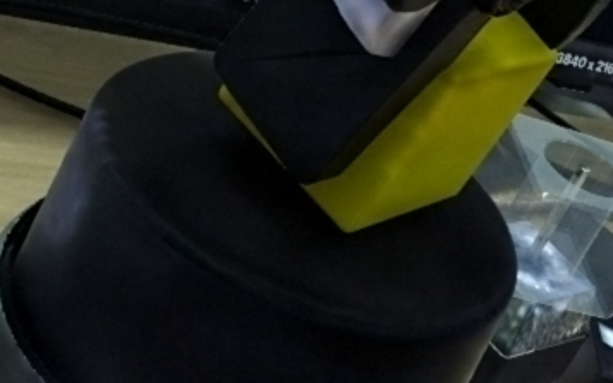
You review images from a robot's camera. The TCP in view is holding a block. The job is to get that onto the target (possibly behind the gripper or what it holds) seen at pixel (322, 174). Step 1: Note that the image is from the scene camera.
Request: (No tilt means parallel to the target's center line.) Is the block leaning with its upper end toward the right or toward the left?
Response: Its upper end is leaning toward the right.
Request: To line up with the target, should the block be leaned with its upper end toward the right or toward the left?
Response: Its upper end should be leaned toward the left.
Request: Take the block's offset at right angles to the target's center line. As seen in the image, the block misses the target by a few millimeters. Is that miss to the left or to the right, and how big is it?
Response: To the right, 0.7 mm
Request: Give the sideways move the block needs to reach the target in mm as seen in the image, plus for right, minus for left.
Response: -0.7 mm
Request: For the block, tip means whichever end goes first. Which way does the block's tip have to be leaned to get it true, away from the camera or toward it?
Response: Toward
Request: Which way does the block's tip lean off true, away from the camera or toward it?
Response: Away
